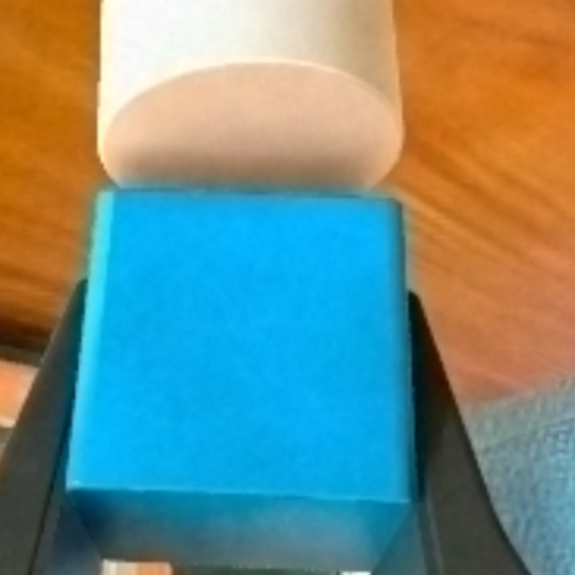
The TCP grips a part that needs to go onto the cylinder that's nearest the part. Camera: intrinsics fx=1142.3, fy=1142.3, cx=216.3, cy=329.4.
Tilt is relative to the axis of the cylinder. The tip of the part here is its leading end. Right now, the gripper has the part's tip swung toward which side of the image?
Right
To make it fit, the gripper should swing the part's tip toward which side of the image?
Left
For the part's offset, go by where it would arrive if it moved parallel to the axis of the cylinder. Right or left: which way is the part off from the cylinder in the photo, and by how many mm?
Left, 1 mm
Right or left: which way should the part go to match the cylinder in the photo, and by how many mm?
Right, 1 mm
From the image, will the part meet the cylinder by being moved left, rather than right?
No
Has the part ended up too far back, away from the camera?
Yes
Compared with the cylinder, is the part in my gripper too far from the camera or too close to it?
It's too far from the camera.
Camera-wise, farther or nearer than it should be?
Farther
